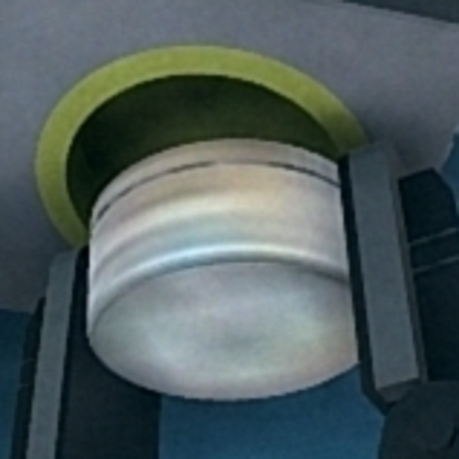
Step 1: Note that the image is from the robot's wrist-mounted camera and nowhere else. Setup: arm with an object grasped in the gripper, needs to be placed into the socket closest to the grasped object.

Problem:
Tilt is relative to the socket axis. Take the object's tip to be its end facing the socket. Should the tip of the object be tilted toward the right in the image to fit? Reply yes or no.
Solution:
yes
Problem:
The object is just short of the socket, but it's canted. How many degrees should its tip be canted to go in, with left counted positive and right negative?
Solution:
-6°
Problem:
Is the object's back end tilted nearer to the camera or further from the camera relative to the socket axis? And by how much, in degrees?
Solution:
further, 10°
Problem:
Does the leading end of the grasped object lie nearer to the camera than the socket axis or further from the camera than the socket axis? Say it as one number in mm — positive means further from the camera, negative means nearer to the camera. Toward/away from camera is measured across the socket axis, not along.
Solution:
3.1
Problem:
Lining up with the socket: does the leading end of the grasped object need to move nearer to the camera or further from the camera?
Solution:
nearer
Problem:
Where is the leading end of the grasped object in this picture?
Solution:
[230, 228]
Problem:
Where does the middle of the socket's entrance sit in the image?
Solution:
[204, 189]
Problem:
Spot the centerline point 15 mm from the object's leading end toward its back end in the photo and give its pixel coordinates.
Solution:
[235, 318]
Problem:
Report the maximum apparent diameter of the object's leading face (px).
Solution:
277 px
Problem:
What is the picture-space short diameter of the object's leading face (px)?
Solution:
160 px
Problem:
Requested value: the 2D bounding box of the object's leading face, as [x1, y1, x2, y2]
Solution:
[91, 138, 368, 298]
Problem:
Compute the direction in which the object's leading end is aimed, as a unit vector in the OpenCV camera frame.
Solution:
[-0.07, -0.84, 0.53]
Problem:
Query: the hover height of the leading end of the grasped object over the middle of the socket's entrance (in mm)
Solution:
4.6 mm
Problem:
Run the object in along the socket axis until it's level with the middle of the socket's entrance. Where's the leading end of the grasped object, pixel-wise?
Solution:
[232, 207]
